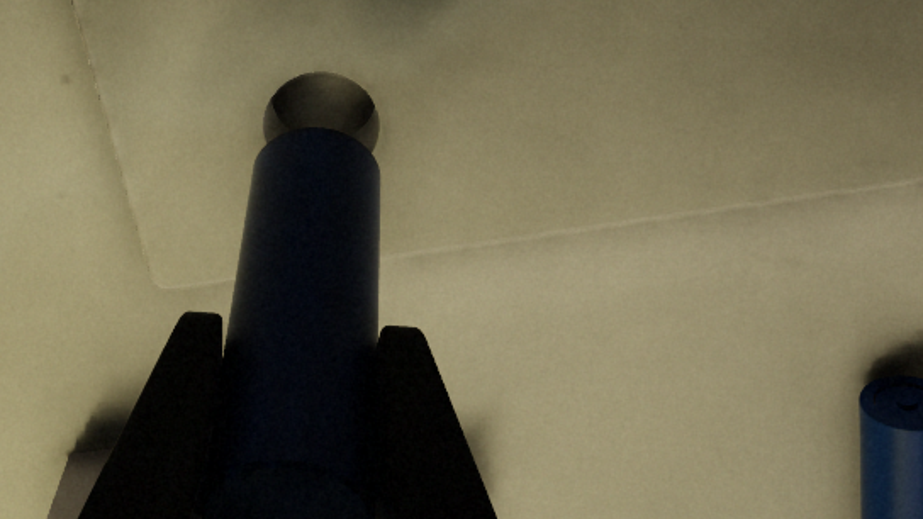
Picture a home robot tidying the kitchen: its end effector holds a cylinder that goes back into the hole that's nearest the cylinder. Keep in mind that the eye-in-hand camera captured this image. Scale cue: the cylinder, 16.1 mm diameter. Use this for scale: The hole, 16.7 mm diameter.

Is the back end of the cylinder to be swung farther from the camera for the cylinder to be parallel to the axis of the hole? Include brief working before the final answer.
Leading end at [316, 176]
30 mm back along its center line: [300, 358]
If it were straight, that would be at [307, 302]
The difference has a component of 60.5 px farther from the camera
At about 8.2 px/mm, that's 60.5 / 8.2 = 7.4 mm
Its back end leans asin(7.4 / 30) = 14° that way, so its leading end points closer to the camera
Final answer: No
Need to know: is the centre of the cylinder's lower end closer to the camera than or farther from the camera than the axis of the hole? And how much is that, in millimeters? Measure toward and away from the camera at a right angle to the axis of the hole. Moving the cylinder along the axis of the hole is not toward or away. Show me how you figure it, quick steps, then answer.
Leading end at [316, 176], hole at [321, 126]
Gap along the axis ≈ 23.1 mm
Pushed straight in, it lands at [321, 107]
Its miss has a component of 18.9 px closer to the camera
Scale that way ≈ 6.37 px/mm
Offset = 18.9 / 6.37 = 3.0 mm
Final answer: Closer, 3.0 mm
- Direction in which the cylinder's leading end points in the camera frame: [0.04, -0.63, 0.77]
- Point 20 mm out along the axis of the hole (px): [317, 186]
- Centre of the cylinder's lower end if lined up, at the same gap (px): [316, 197]
